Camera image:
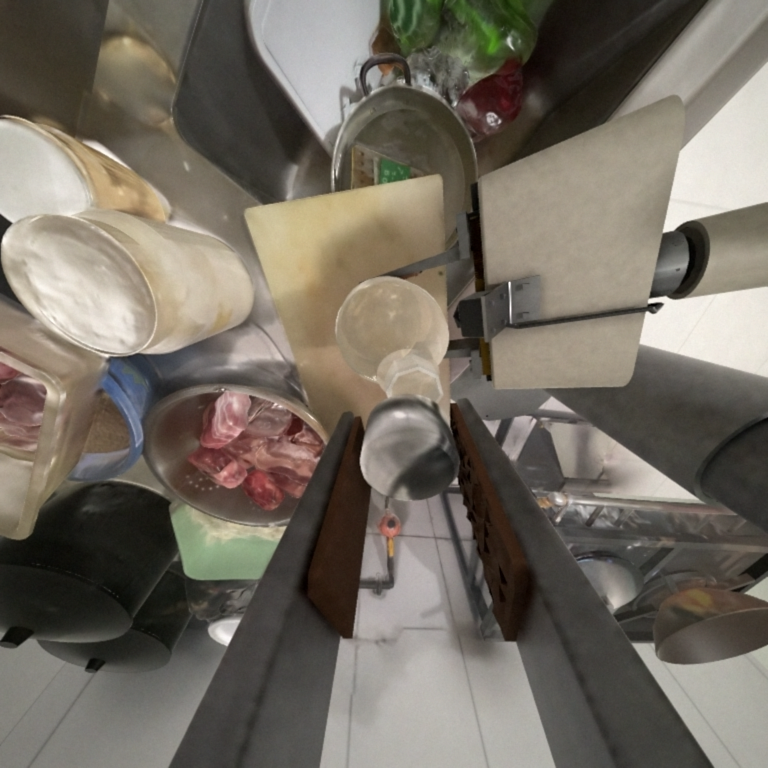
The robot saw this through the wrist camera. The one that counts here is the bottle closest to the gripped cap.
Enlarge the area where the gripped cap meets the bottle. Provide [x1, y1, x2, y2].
[310, 290, 490, 470]
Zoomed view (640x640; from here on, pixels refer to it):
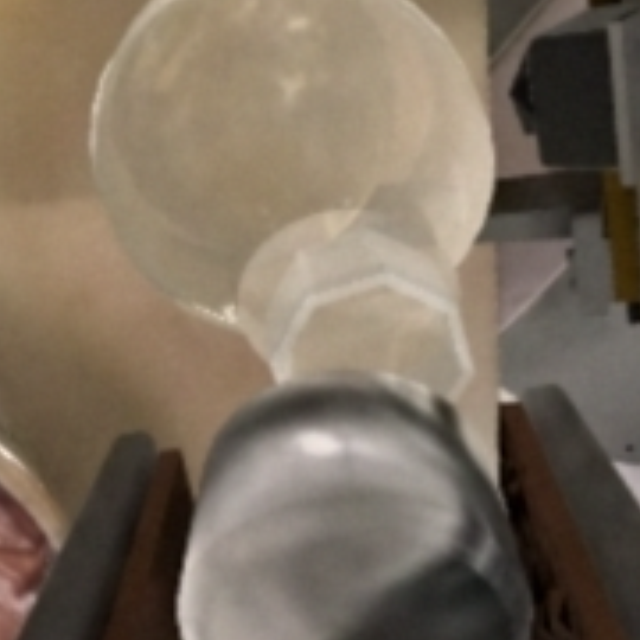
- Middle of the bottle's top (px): (373, 369)
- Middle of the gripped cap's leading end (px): (346, 492)
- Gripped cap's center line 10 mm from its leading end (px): (349, 562)
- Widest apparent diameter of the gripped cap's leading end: 292 px
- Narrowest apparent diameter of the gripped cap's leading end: 227 px
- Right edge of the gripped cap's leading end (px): (493, 466)
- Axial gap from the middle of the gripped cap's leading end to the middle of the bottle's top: 18 mm
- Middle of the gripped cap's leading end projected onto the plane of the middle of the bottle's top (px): (328, 406)

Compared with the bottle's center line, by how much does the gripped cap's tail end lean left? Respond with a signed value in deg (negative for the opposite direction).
5.7

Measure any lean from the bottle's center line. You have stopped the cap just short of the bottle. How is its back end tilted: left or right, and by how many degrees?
Left, 5.7°

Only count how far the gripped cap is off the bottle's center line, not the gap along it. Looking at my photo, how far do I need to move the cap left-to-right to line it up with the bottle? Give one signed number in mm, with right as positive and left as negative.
+6 mm

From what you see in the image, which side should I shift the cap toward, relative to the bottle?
The right

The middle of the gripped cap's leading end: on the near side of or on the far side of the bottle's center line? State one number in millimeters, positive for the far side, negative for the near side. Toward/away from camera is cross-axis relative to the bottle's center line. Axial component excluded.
3

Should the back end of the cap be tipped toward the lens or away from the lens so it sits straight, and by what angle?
Toward the lens, 3.2°
